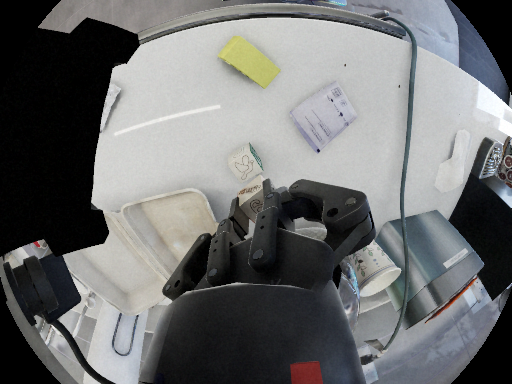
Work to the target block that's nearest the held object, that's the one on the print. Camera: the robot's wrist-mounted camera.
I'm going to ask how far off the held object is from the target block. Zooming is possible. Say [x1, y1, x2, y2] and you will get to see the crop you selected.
[210, 130, 310, 230]
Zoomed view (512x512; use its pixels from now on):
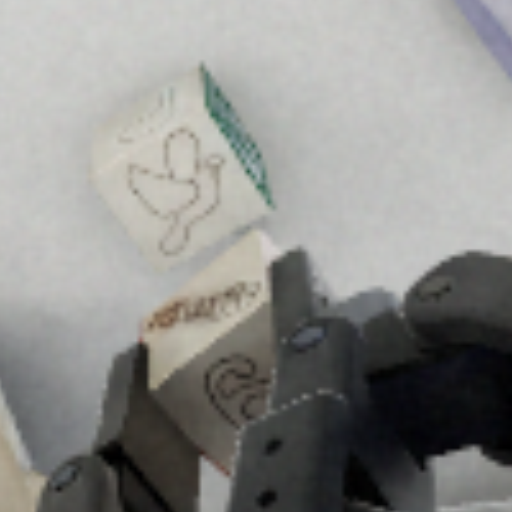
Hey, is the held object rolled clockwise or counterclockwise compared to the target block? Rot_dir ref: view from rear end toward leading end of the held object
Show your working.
Across its leading end, its midline runs from x=188, y=362 to x=303, y=274
Matched to the target block, that would run from x=180, y=353 to x=310, y=284
So it's rolled about 10° counterclockwise
Final answer: Counterclockwise
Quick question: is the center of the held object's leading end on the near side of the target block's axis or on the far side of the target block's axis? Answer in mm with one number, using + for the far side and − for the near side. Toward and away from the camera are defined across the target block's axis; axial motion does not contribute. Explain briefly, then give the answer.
Leading end at x=244, y=319, target block at x=181, y=194
Gap along the axis ≈ 28.8 mm
Pushed straight on, it lands at x=233, y=250
Its miss has a component of 61.8 px to the far side
Scale that way ≈ 3.93 px/mm
Offset = 61.8 / 3.93 = 15.7 mm
Final answer: +15.7
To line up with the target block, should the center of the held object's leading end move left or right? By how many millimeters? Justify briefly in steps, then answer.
Leading end at x=244, y=319, target block at x=181, y=194
Gap along the axis ≈ 28.8 mm
Pushed straight on, it lands at x=233, y=250
Its miss has a component of 44.1 px right
Scale that way ≈ 4.45 px/mm
Offset = 44.1 / 4.45 = 9.9 mm
Final answer: Left, 9.9 mm
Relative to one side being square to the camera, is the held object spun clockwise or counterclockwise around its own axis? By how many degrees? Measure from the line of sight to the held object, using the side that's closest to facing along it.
Counterclockwise, 34°
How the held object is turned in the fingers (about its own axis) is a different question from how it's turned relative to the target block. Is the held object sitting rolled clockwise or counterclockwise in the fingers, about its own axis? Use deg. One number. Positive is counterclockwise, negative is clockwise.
+8
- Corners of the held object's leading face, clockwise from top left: x=140, y=318, x=256, y=225, x=346, y=320, x=233, y=403
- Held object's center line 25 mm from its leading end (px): x=253, y=389
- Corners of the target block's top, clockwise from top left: x=84, y=177, x=208, y=104, x=276, y=211, x=157, y=276
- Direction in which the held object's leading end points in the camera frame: [-0.06, -0.51, 0.86]
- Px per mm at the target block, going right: 4.5
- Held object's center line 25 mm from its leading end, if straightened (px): x=256, y=394
